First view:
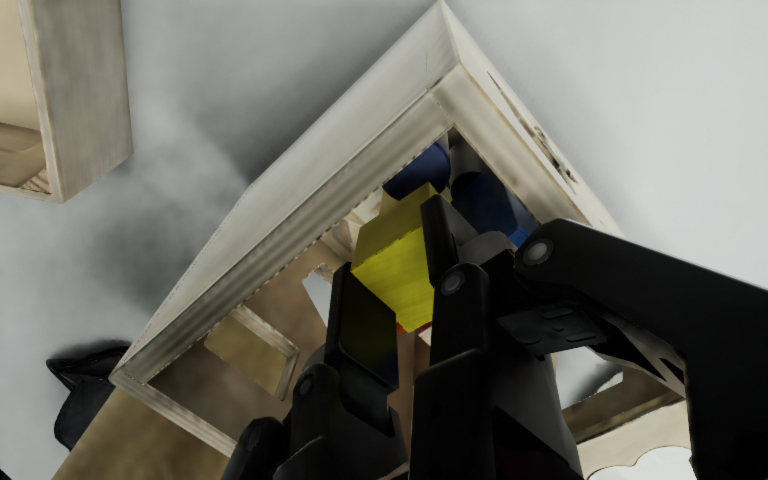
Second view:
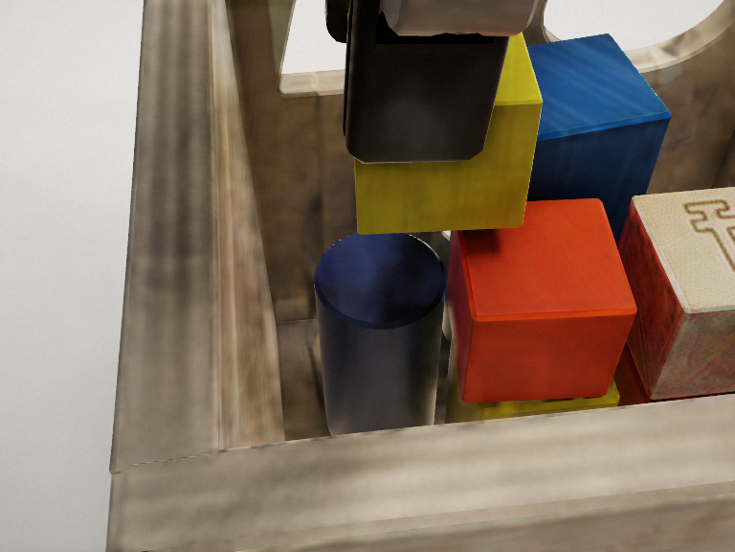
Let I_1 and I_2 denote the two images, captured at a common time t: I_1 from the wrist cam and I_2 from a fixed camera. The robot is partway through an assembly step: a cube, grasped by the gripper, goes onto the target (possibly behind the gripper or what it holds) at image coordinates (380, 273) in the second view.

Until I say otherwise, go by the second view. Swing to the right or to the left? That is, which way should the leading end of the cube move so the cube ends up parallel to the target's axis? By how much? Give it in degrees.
0.9 degrees left

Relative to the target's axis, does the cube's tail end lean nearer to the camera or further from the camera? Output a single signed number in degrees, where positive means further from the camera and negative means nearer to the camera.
1.5

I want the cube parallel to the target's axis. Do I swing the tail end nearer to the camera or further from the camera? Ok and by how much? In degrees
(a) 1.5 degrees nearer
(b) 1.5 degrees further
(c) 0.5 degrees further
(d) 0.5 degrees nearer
a

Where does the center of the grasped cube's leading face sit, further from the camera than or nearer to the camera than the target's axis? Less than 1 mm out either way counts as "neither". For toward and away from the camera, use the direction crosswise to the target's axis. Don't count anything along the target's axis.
nearer

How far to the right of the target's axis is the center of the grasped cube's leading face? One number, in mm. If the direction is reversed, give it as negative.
10.0

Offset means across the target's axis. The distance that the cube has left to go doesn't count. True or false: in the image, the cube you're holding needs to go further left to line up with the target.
True
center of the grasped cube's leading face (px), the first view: x=418, y=235
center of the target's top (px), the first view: x=413, y=172
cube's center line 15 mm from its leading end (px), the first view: x=418, y=258
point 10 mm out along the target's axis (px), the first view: x=412, y=182
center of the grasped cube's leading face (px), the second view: x=432, y=178
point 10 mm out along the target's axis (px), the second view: x=380, y=242
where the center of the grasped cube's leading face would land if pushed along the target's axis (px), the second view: x=426, y=286
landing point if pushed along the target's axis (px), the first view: x=419, y=195
